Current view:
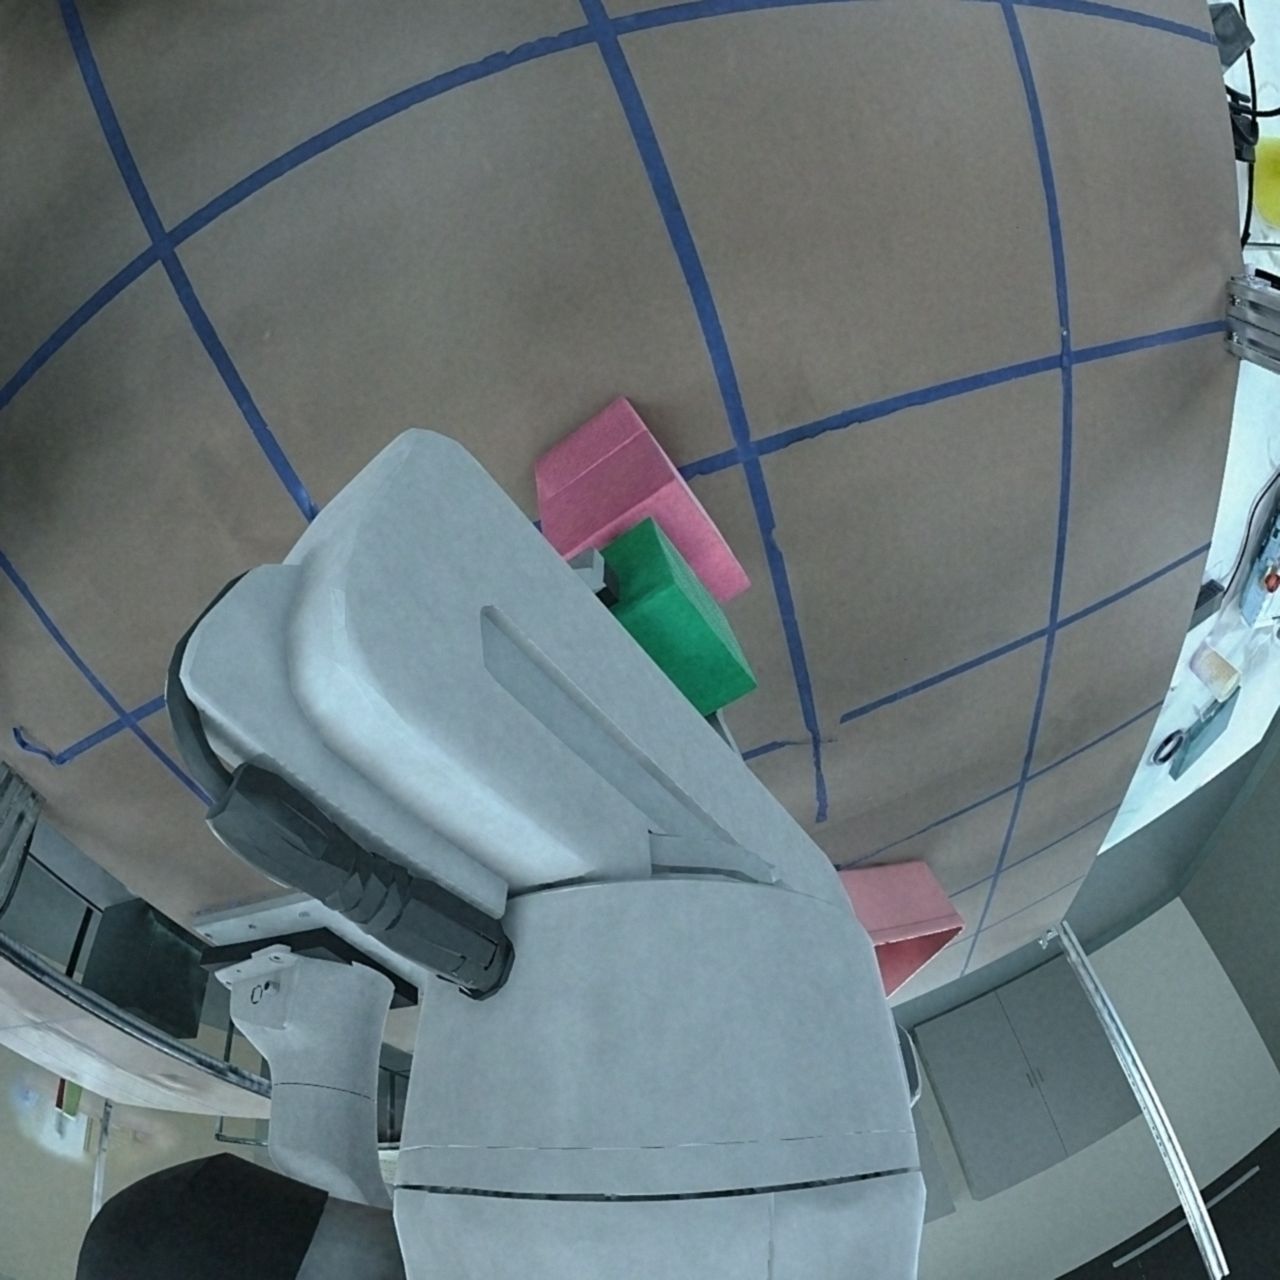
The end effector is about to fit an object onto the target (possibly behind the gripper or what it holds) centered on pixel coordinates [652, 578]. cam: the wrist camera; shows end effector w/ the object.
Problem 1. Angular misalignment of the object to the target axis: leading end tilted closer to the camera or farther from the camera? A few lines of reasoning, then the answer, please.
If it were straight, the object would be seen about 34° from end-on
It's seen about 29° from end-on
Its rear end leans 34 - 29 = 5° closer to the camera, so its leading end points farther from the camera
=> farther
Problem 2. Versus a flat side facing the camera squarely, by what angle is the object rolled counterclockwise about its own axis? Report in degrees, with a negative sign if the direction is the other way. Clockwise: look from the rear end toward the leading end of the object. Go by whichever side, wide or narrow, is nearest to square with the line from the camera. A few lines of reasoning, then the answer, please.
Across its leading end, its midline runs from (574, 640) to (688, 563)
Square to the camera, that would run from (560, 614) to (699, 591)
So it's rolled about 28° counterclockwise
=> 28
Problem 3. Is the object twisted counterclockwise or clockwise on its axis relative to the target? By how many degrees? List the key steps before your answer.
Across its leading end, its midline runs from (574, 640) to (688, 563)
Matched to the target, that would run from (573, 639) to (688, 564)
So it's rolled about 1° counterclockwise
=> counterclockwise, 1 deg
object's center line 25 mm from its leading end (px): (635, 638)
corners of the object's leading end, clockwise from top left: (534, 597), (650, 514), (721, 608), (611, 679)
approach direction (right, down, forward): [-0.16, -0.59, 0.79]
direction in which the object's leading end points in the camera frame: [-0.09, -0.53, 0.84]
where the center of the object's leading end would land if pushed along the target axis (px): (625, 585)
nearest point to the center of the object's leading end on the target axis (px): (658, 594)
